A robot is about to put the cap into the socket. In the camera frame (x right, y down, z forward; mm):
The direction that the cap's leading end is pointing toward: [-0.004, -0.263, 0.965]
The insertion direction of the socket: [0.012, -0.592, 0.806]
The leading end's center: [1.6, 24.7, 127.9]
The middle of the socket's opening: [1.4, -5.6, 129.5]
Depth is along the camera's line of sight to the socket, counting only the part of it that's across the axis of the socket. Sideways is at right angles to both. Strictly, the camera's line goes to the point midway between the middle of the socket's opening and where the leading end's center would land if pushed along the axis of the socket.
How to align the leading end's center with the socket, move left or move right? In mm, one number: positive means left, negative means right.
0.4
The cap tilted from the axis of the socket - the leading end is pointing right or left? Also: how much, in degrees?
left, 1.0°
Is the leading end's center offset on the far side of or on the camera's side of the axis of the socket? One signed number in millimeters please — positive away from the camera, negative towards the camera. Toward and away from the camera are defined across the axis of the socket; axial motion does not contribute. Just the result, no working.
23.5
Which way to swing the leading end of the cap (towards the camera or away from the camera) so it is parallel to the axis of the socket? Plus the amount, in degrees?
towards, 21.0°
